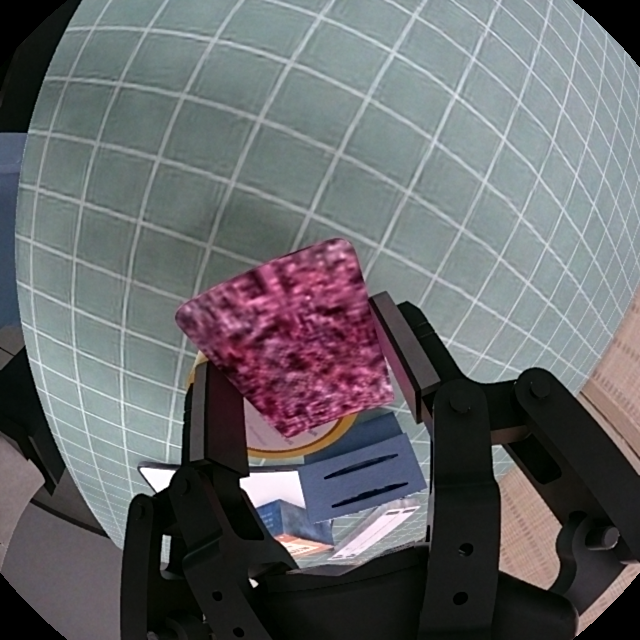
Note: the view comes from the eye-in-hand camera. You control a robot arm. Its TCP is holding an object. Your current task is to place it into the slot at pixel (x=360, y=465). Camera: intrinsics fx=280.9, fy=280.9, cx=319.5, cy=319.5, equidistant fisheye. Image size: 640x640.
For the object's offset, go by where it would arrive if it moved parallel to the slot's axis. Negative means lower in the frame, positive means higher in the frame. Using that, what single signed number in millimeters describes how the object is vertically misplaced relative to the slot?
+11 mm
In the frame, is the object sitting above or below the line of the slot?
Above
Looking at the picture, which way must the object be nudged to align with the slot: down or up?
Down
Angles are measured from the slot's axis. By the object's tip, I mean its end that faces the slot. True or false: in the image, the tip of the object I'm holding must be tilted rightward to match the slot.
False
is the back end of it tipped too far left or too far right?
left
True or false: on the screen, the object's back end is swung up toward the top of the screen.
True
